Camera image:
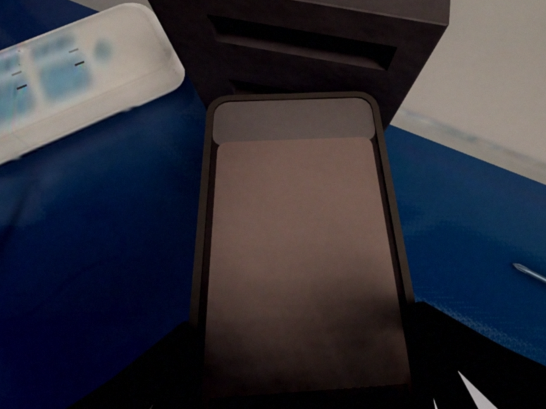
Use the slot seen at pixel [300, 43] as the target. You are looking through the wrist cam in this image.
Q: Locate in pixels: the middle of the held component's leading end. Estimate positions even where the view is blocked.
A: (293, 101)

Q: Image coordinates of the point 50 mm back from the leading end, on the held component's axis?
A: (298, 201)

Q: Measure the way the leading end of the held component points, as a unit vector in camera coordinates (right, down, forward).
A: [-0.06, -0.91, 0.40]

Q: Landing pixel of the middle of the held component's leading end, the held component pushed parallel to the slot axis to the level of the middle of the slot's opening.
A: (300, 69)

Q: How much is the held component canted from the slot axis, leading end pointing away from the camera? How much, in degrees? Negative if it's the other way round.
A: 8

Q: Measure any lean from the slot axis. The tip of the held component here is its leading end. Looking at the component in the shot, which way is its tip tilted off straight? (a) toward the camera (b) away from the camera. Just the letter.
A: b

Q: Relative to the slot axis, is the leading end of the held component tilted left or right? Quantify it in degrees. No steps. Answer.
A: Left, 13°

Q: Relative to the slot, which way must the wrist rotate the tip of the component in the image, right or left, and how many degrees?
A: Right, 13 degrees

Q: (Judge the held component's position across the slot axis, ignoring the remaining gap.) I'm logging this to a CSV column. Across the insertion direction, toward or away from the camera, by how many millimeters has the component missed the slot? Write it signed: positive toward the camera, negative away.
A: -17.2

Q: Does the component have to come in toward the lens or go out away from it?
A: in
